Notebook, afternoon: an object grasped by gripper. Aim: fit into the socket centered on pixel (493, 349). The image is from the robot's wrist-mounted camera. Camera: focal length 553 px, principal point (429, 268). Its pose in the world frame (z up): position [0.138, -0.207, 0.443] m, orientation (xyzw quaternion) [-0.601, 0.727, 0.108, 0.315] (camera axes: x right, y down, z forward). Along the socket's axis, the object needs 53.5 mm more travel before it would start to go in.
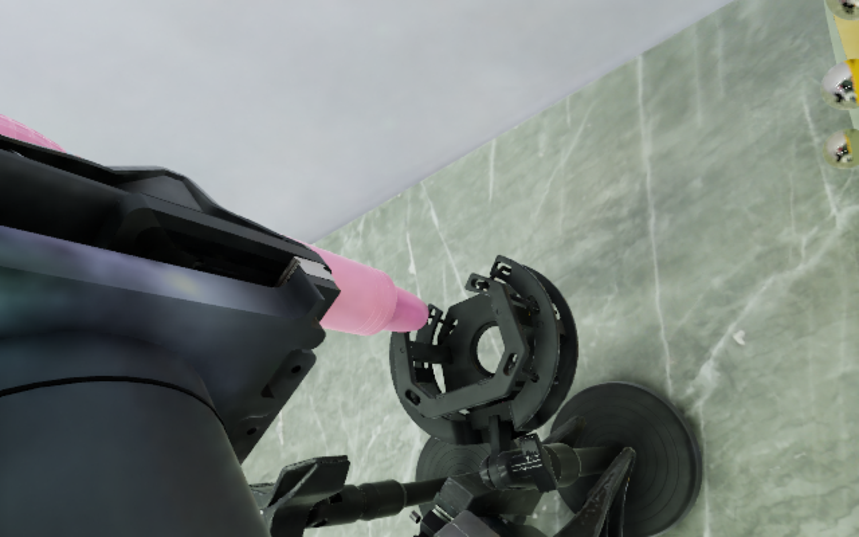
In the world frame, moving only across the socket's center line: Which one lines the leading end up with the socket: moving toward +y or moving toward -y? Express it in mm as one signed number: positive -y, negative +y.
+13.4

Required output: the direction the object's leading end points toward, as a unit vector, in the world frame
[-0.02, 0.00, -1.00]

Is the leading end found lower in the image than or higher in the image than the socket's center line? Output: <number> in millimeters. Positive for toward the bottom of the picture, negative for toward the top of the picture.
-8.5

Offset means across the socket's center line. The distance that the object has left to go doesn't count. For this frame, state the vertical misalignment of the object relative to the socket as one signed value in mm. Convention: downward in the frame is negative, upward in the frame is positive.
+8.5 mm

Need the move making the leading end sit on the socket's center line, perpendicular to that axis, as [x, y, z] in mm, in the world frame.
[-14.7, -13.4, 0.0]

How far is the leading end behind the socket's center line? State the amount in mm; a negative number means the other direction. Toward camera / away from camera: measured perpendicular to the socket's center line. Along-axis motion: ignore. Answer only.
+17.9

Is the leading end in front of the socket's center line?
No
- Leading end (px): (417, 315)
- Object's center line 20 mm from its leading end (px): (392, 308)
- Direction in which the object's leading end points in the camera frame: [0.59, 0.23, 0.77]
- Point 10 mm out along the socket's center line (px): (484, 347)
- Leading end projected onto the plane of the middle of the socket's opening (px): (470, 329)
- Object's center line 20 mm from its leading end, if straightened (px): (392, 309)
